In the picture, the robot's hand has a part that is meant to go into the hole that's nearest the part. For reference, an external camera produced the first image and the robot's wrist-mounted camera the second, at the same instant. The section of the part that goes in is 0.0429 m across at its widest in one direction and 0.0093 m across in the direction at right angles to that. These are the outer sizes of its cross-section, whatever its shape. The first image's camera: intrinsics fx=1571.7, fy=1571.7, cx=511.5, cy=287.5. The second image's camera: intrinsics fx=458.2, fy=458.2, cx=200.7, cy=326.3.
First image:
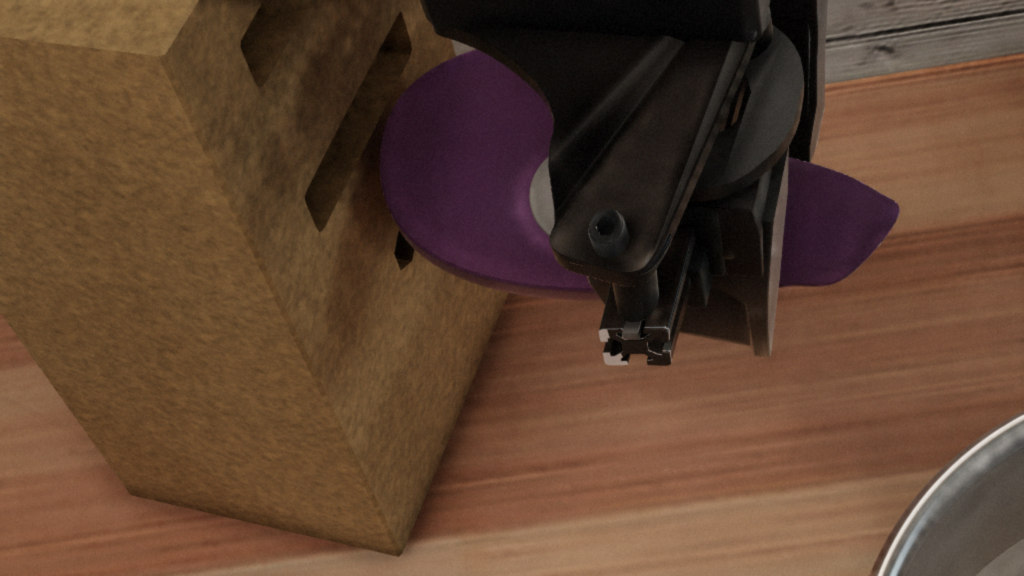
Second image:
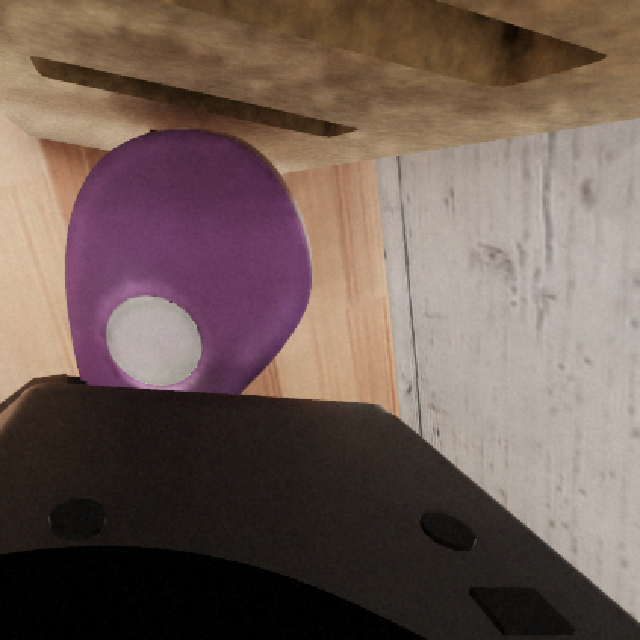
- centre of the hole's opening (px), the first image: x=361, y=119
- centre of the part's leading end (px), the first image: x=385, y=142
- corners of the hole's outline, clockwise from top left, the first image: x=400, y=8, x=413, y=50, x=320, y=236, x=302, y=196
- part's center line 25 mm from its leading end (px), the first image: x=525, y=167
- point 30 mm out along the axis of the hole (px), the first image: x=526, y=140
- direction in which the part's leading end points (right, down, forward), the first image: [-0.97, -0.19, 0.14]
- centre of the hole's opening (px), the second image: x=201, y=102
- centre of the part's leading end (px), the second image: x=200, y=128
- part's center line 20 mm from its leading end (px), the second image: x=188, y=253
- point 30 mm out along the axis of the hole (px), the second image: x=170, y=312
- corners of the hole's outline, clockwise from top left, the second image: x=27, y=53, x=362, y=128, x=328, y=138, x=40, y=76
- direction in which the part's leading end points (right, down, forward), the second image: [0.10, -0.91, -0.41]
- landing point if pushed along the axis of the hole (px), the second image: x=202, y=113
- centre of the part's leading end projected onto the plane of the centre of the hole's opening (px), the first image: x=374, y=140

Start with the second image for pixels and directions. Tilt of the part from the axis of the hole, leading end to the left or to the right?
left

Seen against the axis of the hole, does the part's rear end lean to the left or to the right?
right

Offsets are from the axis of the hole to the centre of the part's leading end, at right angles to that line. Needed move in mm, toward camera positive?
7 mm

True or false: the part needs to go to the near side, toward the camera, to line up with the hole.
True

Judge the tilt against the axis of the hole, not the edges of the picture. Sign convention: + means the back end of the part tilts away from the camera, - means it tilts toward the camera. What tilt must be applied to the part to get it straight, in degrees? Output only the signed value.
-10.5

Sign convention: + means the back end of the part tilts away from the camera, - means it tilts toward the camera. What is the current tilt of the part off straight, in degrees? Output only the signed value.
+10.5

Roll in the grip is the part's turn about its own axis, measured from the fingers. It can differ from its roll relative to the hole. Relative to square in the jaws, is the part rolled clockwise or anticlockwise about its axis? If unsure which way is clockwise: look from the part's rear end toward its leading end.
anticlockwise

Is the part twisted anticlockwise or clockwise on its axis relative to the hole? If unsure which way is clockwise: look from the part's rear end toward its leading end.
anticlockwise

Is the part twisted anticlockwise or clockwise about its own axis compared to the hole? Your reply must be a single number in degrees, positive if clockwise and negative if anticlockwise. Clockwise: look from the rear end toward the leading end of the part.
-21.9

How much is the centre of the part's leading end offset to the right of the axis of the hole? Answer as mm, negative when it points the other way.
0

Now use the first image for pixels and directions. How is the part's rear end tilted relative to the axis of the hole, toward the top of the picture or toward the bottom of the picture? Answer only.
down
